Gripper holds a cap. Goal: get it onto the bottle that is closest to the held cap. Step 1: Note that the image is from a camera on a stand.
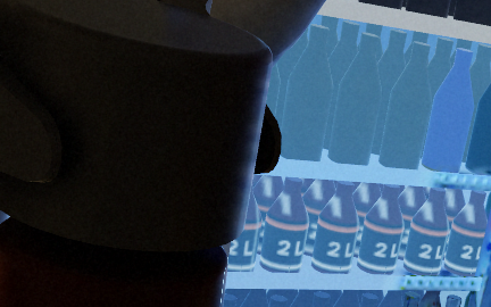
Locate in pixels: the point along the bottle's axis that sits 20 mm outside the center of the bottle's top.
(131, 89)
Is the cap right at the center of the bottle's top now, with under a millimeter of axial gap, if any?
no
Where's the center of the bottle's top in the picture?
(117, 240)
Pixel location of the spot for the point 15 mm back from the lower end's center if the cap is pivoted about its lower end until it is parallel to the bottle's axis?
(131, 89)
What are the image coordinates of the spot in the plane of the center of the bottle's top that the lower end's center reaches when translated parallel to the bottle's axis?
(117, 238)
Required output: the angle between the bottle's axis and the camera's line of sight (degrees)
69.2 degrees
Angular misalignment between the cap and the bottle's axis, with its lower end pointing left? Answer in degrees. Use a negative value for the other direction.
+1.5
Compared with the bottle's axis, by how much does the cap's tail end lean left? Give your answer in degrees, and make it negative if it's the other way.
-1.5
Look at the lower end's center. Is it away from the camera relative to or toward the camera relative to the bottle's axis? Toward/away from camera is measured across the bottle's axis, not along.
away
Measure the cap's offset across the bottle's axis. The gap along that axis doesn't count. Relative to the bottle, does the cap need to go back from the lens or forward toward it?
Forward toward the lens, 1 mm.
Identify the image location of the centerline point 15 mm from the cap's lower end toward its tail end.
(134, 90)
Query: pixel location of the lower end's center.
(120, 204)
